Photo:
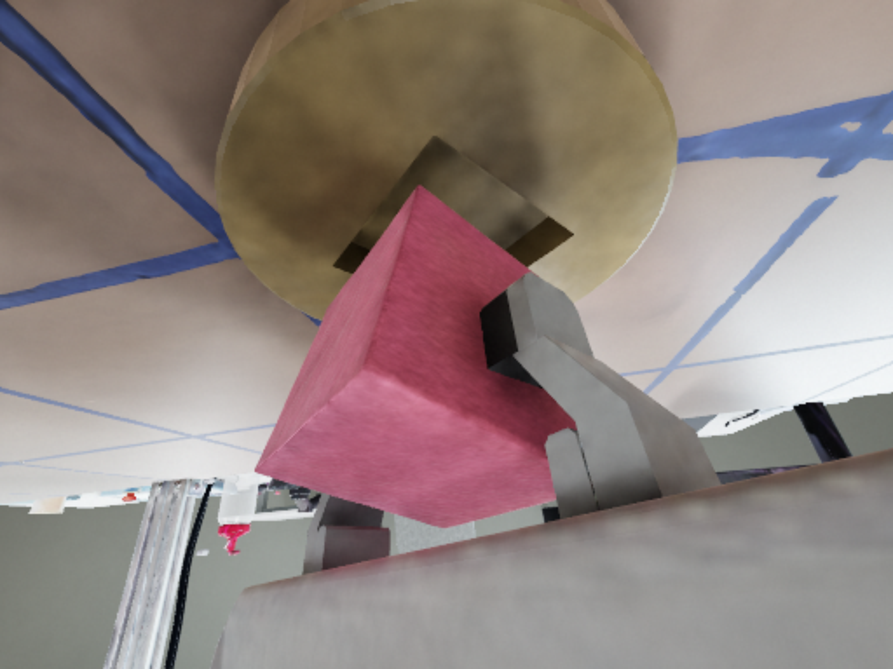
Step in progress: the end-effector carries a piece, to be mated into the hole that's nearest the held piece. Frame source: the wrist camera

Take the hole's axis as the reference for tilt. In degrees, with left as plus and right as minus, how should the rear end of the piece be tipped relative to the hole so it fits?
-8°
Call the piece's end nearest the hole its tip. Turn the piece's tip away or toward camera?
toward
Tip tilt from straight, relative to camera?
15° away from the camera.
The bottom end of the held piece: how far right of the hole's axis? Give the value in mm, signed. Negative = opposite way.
-5
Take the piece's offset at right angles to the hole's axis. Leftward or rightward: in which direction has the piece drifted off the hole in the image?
Leftward
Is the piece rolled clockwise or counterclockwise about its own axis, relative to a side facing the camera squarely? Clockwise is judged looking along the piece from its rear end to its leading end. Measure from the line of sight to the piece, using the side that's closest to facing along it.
clockwise
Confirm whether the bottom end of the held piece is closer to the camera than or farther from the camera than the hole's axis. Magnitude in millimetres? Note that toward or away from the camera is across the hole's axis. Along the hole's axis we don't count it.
farther, 3 mm
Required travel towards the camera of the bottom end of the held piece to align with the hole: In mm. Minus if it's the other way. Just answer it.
3
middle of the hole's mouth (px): (450, 251)
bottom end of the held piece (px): (441, 303)
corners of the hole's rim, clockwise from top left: (434, 134), (576, 234), (459, 313), (329, 267)
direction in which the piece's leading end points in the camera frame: [0.08, -0.74, 0.67]
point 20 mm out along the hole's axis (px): (456, 298)
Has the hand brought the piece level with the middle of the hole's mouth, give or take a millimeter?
no
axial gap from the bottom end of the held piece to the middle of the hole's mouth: 19 mm
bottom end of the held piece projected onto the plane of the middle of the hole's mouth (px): (437, 257)
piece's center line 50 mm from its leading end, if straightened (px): (456, 459)
